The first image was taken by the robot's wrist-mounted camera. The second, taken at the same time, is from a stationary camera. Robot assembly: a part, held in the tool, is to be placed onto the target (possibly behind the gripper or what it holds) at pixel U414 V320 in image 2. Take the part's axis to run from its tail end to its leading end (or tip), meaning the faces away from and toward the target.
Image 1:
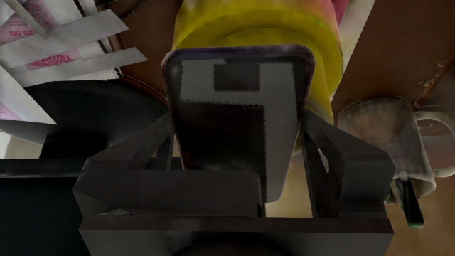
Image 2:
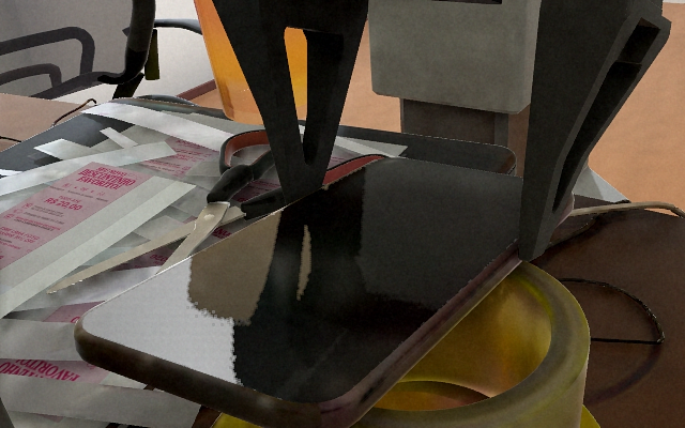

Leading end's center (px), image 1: [237, 140]
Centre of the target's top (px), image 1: [262, 131]
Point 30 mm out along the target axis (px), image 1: [263, 171]
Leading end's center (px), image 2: [368, 266]
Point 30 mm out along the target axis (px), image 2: [411, 228]
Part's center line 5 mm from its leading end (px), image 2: [369, 251]
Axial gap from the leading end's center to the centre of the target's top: 10 mm
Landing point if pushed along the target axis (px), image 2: [370, 295]
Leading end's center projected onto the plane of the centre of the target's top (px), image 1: [237, 127]
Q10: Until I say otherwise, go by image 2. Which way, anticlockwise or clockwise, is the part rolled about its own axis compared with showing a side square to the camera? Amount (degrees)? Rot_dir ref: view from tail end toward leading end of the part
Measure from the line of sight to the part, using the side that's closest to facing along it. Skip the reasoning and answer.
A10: 30° clockwise
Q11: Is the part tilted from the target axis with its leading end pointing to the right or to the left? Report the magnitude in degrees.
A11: 4° left
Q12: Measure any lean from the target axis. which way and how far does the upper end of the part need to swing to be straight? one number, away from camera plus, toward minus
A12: -6°
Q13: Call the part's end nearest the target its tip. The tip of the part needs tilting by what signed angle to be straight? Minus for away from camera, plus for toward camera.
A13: -6°
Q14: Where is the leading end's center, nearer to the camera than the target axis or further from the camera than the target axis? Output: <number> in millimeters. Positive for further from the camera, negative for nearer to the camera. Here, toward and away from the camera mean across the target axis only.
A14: 13
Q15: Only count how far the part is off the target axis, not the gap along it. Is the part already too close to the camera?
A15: No
